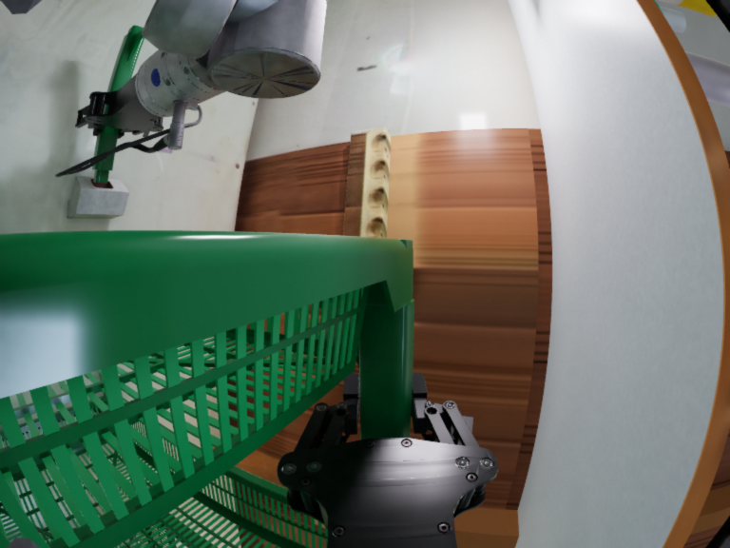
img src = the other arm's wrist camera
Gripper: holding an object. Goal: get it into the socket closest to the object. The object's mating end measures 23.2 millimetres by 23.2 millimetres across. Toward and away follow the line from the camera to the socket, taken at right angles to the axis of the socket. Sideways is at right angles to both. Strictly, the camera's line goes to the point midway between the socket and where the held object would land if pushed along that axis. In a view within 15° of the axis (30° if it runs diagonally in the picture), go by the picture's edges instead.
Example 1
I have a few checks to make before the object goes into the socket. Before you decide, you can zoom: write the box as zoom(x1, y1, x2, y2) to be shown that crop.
zoom(60, 110, 180, 230)
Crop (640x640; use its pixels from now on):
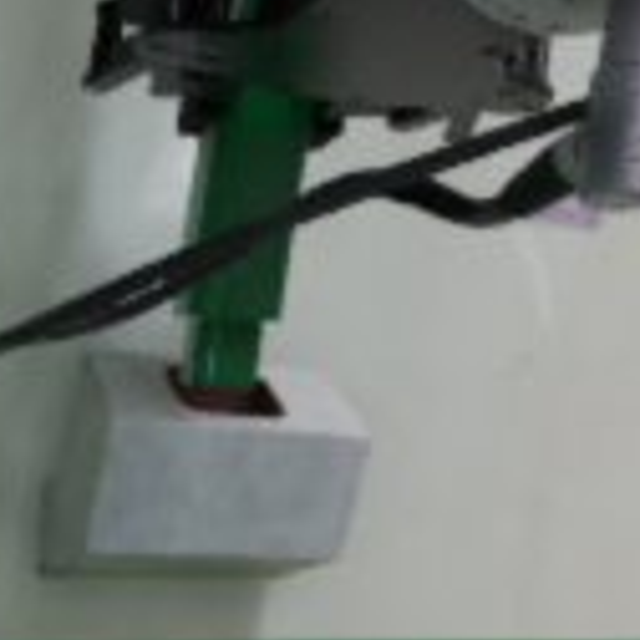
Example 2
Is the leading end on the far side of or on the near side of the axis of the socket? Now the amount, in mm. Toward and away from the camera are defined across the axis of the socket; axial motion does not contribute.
Unclear from this view: somewhere between 17.0 mm to the near side and 3.0 mm to the near side. I'd look again from closer, or from another side.
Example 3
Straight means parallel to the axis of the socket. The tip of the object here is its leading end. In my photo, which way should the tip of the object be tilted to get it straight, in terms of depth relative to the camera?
Away from the camera
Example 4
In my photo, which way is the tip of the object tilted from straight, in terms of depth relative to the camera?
Toward the camera
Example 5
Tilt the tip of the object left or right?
Left
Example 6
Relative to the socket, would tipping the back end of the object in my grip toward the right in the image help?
Yes
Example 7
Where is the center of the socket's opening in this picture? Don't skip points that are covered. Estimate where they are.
(224, 391)
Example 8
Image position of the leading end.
(217, 385)
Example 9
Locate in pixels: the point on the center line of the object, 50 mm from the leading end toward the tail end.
(251, 152)
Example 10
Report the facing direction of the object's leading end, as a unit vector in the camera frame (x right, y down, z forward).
[-0.18, 0.96, 0.21]
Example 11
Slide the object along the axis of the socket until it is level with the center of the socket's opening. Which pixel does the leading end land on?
(211, 407)
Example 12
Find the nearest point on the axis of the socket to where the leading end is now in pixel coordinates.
(230, 369)
